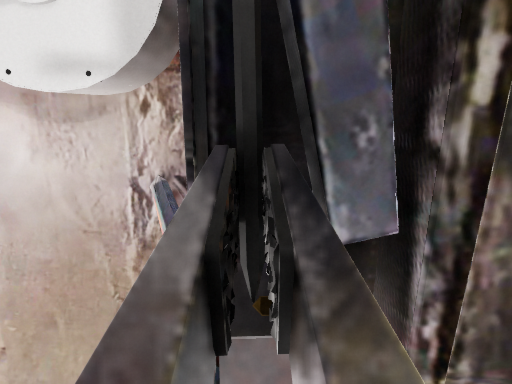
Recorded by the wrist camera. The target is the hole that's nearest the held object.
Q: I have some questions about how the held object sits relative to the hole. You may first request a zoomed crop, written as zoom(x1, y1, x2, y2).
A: zoom(190, 200, 340, 350)
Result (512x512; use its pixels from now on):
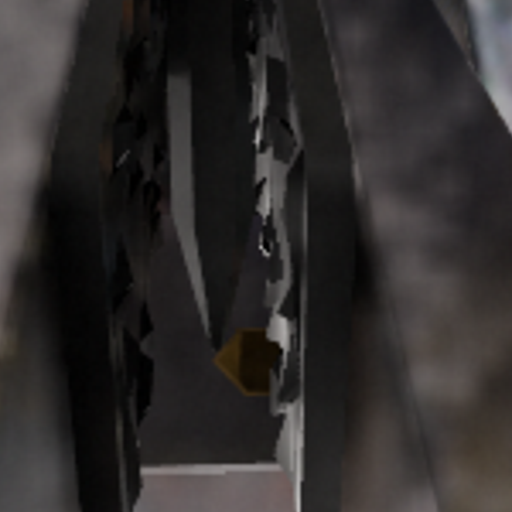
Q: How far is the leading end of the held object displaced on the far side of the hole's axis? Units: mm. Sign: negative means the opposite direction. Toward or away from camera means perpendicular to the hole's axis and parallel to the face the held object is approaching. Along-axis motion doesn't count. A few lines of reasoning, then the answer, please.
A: Leading end at x=216, y=348, hole at x=270, y=359
Gap along the axis ≈ 3.3 mm
Pushed straight in, it lands at x=216, y=378
Its miss has a component of 20.7 px to the near side
Scale that way ≈ 6.68 px/mm
Offset = 20.7 / 6.68 = 3.1 mm
Final answer: -3.1
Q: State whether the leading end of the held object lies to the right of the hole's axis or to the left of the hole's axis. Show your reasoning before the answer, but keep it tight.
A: Leading end at x=216, y=348, hole at x=270, y=359
Gap along the axis ≈ 3.3 mm
Pushed straight in, it lands at x=216, y=378
Its miss has a component of 53.3 px left
Scale that way ≈ 10.19 px/mm
Offset = 53.3 / 10.19 = 5.2 mm
Final answer: left
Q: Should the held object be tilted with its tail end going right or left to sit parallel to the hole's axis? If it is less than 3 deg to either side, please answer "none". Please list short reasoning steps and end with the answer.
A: Leading end at x=216, y=348
30 mm back along its center line: x=209, y=44
If it were straight, that would be at x=222, y=56
The difference has a component of 14.7 px left
At about 11.22 px/mm, that's 14.7 / 11.22 = 1.3 mm
Its tail end leans asin(1.3 / 30) = 2° that way, so its leading end points right
Final answer: none
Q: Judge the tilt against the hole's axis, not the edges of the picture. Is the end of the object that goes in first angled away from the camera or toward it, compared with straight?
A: toward
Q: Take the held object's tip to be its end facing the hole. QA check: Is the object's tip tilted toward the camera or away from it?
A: The tip is tilted 6° toward the camera.
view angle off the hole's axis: 53 deg
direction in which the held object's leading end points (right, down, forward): [0.02, 0.98, 0.18]
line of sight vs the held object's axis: 60 deg
